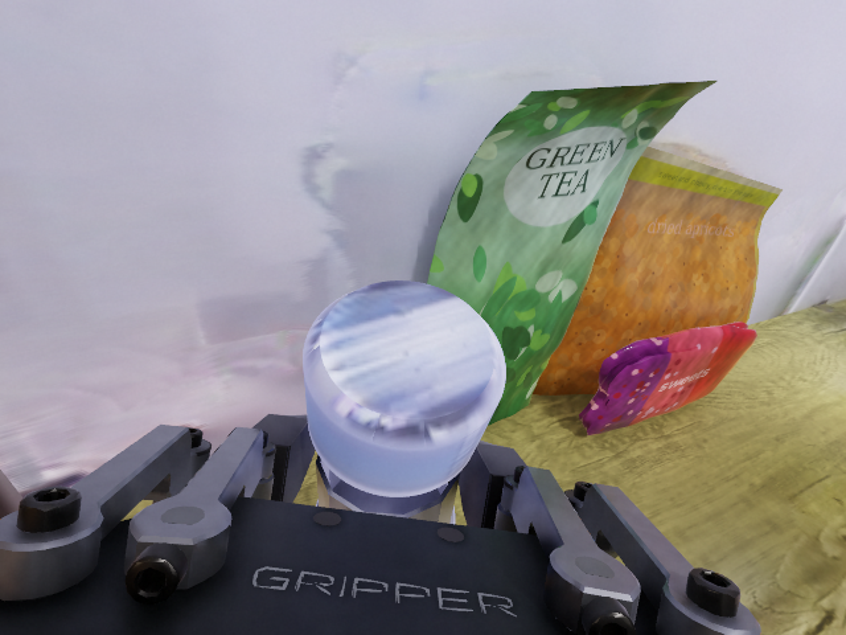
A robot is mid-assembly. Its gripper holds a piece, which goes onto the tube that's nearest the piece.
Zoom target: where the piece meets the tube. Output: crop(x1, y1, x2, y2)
crop(200, 220, 550, 570)
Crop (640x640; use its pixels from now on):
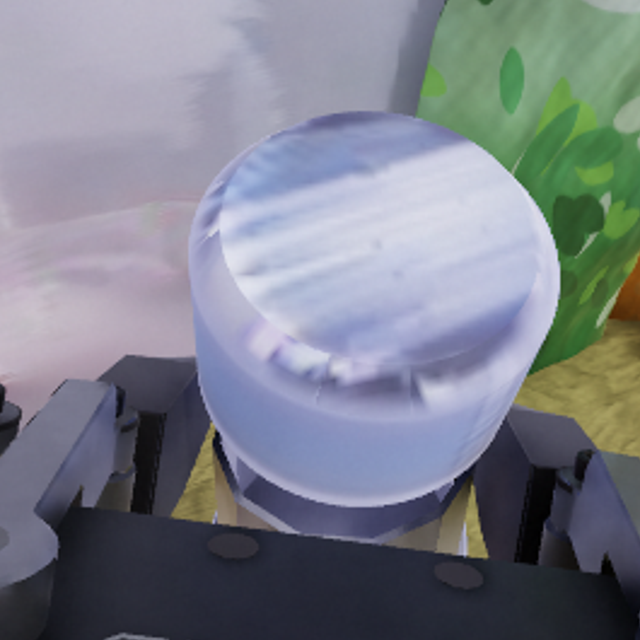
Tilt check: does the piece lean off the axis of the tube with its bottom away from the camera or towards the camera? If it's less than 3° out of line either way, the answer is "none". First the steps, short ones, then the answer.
If it were straight, the piece would be seen about 43° from end-on
It's seen about 30° from end-on
Its top leans 43 - 30 = 13° towards the camera, so its bottom points away from the camera
Answer: Away
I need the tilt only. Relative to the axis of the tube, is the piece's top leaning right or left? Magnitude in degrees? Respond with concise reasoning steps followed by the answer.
Bottom at (357, 354)
30 mm back along its center line: (379, 245)
If it were straight, that would be at (368, 210)
The difference has a component of 13.1 px right
At about 7.05 px/mm, that's 13.1 / 7.05 = 1.9 mm
Its top leans asin(1.9 / 30) = 4° that way, so its bottom points left
Answer: 4° right
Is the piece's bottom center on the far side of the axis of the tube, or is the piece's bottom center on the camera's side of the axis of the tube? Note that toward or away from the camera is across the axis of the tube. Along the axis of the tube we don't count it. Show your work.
Bottom at (357, 354), tube at (347, 425)
Gap along the axis ≈ 15.3 mm
Pushed straight on, it lands at (352, 415)
Its miss has a component of 9.8 px away from the camera
Scale that way ≈ 4.63 px/mm
Offset = 9.8 / 4.63 = 2.1 mm
Answer: Far side
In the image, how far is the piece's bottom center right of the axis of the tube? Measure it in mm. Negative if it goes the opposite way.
+0.7
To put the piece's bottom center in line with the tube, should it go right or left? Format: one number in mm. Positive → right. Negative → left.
-0.7
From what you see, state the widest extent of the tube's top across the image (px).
262
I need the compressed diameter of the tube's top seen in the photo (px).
214
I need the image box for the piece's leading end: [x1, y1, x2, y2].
[199, 233, 507, 510]
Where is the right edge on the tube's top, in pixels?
(478, 432)
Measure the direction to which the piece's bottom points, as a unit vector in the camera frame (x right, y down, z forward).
[-0.15, 0.66, 0.73]
